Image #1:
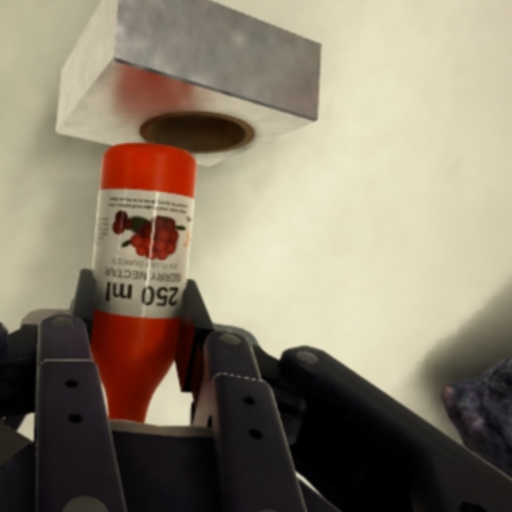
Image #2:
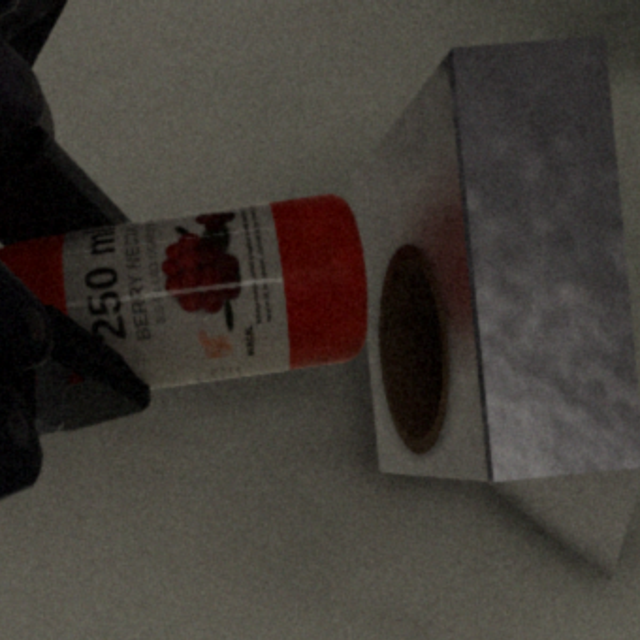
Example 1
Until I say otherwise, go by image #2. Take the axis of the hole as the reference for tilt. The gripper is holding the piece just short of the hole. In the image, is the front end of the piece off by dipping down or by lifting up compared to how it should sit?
up

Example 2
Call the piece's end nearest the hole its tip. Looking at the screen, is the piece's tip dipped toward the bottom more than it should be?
No

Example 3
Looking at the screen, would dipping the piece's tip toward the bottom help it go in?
Yes

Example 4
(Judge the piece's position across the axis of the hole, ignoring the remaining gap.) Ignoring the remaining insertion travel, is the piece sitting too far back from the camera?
Yes.

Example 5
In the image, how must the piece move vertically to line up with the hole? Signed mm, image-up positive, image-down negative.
-14.8 mm

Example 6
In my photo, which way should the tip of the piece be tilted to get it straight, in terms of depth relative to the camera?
Away from the camera

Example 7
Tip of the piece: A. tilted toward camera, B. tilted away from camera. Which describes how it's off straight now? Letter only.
A

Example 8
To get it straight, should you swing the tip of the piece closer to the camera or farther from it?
farther
